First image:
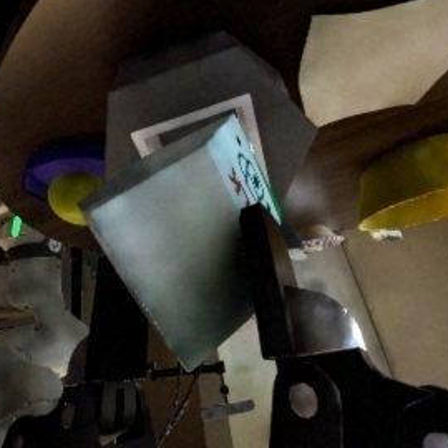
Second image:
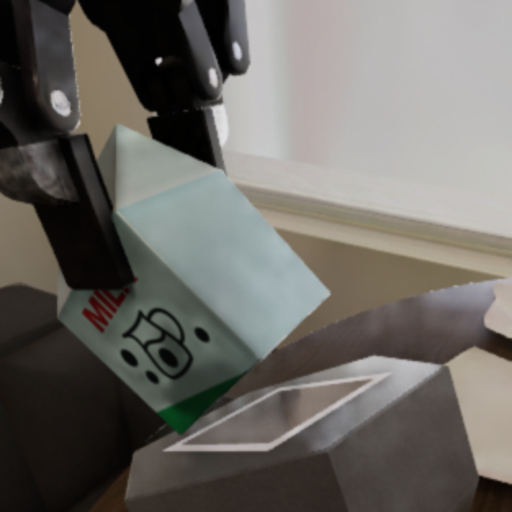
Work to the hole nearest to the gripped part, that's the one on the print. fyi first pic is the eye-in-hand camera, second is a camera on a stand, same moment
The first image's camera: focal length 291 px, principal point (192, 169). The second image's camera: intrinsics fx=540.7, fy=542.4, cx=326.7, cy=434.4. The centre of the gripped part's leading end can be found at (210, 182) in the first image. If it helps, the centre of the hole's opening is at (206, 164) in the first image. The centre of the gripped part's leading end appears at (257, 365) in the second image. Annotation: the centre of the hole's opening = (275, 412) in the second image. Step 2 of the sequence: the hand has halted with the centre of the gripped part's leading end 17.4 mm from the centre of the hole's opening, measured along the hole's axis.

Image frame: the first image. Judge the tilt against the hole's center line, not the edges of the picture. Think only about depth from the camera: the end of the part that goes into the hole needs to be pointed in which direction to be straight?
Toward the camera
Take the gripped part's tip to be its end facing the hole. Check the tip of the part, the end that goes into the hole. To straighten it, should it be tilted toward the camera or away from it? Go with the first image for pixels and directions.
Toward the camera
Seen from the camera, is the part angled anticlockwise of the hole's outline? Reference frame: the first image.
Yes
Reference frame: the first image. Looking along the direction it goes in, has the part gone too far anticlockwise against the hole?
Yes
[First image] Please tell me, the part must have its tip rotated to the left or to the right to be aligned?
To the left.
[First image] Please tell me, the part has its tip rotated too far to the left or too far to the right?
Too far to the right.
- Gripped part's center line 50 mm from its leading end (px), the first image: (177, 240)
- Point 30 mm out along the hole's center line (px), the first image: (213, 200)
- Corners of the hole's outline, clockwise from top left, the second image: (178, 445), (278, 391), (375, 378), (271, 443)
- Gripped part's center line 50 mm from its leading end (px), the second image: (148, 251)
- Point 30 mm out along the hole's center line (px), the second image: (244, 329)
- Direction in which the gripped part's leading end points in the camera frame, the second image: [0.68, 0.70, 0.20]
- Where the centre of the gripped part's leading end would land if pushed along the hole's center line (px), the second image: (275, 411)
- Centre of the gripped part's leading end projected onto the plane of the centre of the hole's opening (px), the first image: (206, 163)
